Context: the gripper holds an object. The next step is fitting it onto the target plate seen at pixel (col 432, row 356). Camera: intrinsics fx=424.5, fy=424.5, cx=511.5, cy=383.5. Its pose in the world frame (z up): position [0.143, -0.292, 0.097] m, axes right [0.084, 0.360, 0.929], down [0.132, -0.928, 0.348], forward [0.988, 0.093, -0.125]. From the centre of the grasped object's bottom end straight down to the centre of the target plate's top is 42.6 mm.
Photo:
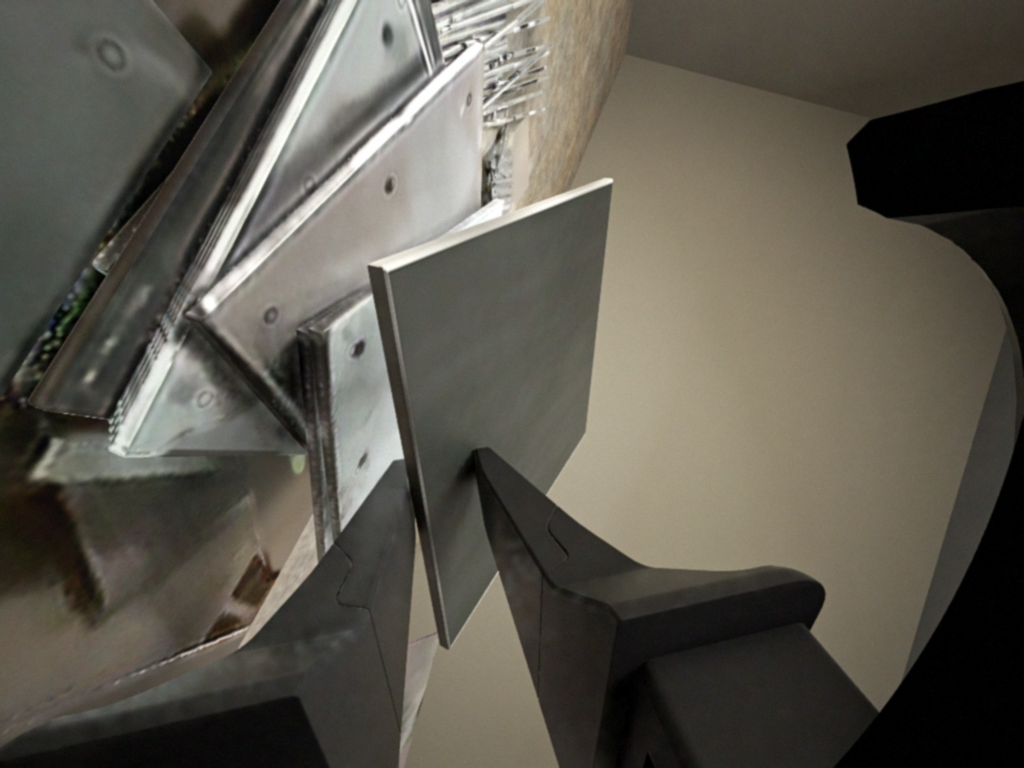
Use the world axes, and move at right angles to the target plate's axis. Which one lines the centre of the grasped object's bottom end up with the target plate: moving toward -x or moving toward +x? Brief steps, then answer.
Move toward the bottom of the picture ≈ -0.1 mm, along [0.09, -1.00, 0.00]
Move further from the camera ≈ 15.8 mm, along [1.00, 0.09, 0.00]
x: -0.1 × 0.09 + 15.8 × 1.0 = 15.8 mm
Answer: +x
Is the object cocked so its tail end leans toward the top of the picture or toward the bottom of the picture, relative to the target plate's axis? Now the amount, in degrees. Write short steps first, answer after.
Leading end at [528, 392]
10 mm back along its center line: [554, 399]
If it were straight, that would be at [554, 402]
The difference has a component of 2.0 px toward the top of the picture
At about 2.87 px/mm, that's 2.0 / 2.87 = 0.7 mm
Its tail end leans asin(0.7 / 10) = 4° that way, so its leading end points toward the bottom of the picture
Answer: up, 4°
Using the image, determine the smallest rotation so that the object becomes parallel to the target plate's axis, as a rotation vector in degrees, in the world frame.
[2, 17, 0]
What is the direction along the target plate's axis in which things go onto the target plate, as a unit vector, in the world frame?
[0.00, 0.00, -1.00]
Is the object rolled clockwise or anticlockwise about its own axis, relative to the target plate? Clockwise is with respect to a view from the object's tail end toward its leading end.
clockwise
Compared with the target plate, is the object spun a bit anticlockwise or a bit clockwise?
clockwise
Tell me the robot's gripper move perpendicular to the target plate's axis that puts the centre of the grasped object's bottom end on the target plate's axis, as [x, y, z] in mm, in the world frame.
[15.7, 1.5, 0.0]
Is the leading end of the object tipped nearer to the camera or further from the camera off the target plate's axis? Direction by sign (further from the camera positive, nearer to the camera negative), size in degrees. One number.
17
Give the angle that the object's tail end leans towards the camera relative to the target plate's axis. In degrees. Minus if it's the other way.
17
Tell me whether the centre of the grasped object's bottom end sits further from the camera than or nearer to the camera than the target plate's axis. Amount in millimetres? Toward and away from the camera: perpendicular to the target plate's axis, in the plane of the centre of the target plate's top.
nearer, 15.8 mm
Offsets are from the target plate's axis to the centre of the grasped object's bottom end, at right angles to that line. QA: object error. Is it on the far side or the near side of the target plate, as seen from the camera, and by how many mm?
Near side, 15.8 mm
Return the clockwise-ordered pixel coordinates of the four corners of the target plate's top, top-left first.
[319, 334], [504, 199], [475, 364], [344, 547]
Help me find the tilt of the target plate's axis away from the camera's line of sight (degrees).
72°
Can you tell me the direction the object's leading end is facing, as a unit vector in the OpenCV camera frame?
[-0.88, -0.25, 0.41]
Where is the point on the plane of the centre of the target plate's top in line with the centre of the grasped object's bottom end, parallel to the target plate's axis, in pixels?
[419, 351]
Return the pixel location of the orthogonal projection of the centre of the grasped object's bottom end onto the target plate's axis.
[531, 393]
